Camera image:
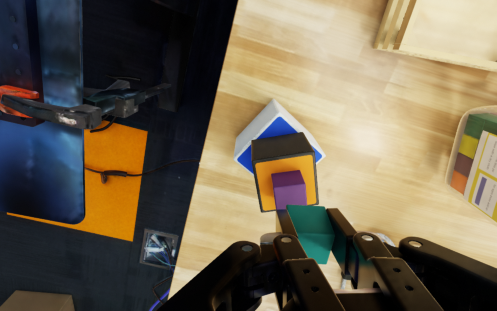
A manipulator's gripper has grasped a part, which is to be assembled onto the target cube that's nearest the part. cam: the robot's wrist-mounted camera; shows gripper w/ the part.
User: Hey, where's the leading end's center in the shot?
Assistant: (302, 219)

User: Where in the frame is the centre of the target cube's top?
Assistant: (290, 199)

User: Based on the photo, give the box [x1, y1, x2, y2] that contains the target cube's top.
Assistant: [273, 183, 308, 214]

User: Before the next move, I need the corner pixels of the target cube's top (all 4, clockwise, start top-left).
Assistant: (273, 187), (305, 183), (308, 211), (276, 214)

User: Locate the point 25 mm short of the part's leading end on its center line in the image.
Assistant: (309, 249)

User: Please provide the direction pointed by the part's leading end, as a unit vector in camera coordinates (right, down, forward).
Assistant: [0.01, -0.49, 0.87]

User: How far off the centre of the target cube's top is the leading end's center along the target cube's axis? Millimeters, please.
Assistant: 33.5 mm

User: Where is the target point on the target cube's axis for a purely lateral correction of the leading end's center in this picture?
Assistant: (298, 226)

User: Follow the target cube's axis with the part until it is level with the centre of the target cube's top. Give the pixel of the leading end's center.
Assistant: (294, 193)

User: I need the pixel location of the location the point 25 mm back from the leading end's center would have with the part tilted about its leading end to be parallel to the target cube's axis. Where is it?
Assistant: (310, 245)

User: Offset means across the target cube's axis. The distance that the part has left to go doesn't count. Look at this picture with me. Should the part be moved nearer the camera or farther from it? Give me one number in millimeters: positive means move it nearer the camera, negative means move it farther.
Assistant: -4.9 mm

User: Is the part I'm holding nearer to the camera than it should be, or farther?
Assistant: It's nearer than it should be.

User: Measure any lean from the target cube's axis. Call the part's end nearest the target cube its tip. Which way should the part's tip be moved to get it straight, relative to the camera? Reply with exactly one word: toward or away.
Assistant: away

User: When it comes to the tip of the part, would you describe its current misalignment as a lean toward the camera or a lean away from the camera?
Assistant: Toward

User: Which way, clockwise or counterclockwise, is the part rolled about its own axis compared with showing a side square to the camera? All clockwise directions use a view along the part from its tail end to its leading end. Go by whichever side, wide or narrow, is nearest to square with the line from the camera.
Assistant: clockwise

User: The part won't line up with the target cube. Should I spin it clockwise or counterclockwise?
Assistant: Spin it 12.0° counterclockwise.

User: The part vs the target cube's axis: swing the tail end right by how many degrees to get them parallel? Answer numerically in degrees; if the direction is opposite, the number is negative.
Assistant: 2.0

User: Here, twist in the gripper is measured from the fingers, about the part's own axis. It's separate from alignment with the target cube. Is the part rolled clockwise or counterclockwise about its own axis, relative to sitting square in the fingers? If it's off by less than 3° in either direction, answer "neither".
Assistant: clockwise
